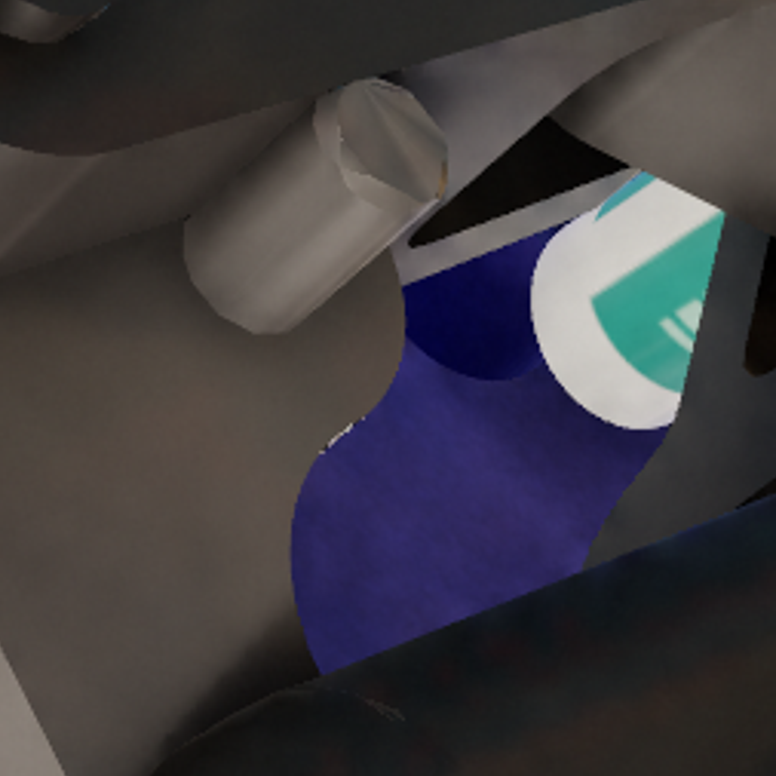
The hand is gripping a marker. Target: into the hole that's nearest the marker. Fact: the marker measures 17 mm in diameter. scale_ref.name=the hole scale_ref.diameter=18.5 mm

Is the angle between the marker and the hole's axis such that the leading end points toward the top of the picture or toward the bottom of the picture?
Up
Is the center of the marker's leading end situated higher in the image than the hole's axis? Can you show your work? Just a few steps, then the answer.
Leading end at [620, 322], hole at [466, 275]
Gap along the axis ≈ 11.8 mm
Pushed straight in, it lands at [534, 397]
Its miss has a component of 135.9 px toward the bottom of the picture
Scale that way ≈ 12.53 px/mm
Offset = 135.9 / 12.53 = 10.8 mm
Answer: No
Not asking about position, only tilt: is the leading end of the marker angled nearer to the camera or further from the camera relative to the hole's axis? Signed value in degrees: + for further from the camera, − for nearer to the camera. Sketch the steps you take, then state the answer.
If it were straight, the marker would be seen about 48° from end-on
It's seen about 41° from end-on
Its tail end leans 48 - 41 = 7° nearer to the camera, so its leading end points further from the camera
Answer: 7
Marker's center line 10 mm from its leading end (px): [695, 273]
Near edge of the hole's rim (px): [401, 330]
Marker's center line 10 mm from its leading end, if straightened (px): [696, 256]
